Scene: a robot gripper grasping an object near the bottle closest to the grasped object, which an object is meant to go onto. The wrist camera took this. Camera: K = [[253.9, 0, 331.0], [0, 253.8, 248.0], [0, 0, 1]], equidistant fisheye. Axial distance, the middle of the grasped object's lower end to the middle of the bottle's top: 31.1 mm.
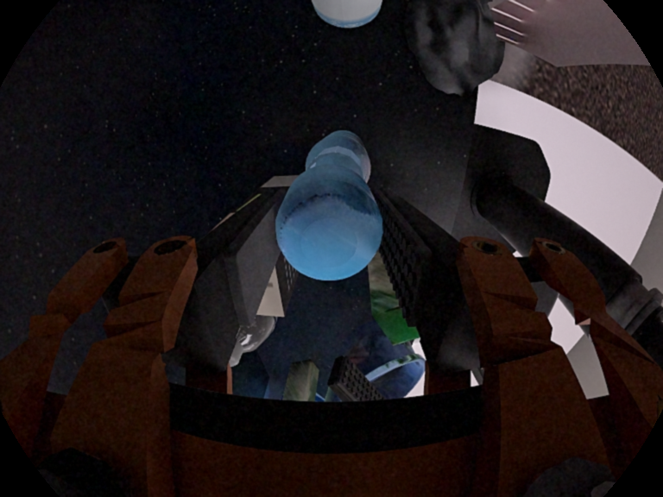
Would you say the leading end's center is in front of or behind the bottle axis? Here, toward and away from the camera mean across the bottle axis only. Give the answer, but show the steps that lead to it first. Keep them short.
Leading end at (329, 207), bottle at (334, 181)
Gap along the axis ≈ 31.1 mm
Pushed straight on, it lands at (334, 188)
Its miss has a component of 6.4 px away from the viewer
Scale that way ≈ 1.75 px/mm
Offset = 6.4 / 1.75 = 3.7 mm
So: behind
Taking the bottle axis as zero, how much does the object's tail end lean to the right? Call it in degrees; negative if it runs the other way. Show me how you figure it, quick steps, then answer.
Leading end at (329, 207)
30 mm back along its center line: (329, 240)
If it were straight, that would be at (321, 239)
The difference has a component of 7.8 px to the right
At about 3.04 px/mm, that's 7.8 / 3.04 = 2.6 mm
Its tail end leans asin(2.6 / 30) = 5° that way, so its leading end points to the left
So: 5
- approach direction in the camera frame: [0.08, -0.49, 0.87]
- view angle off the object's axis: 21°
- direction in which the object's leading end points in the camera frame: [0.00, -0.50, 0.86]
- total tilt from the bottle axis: 5°
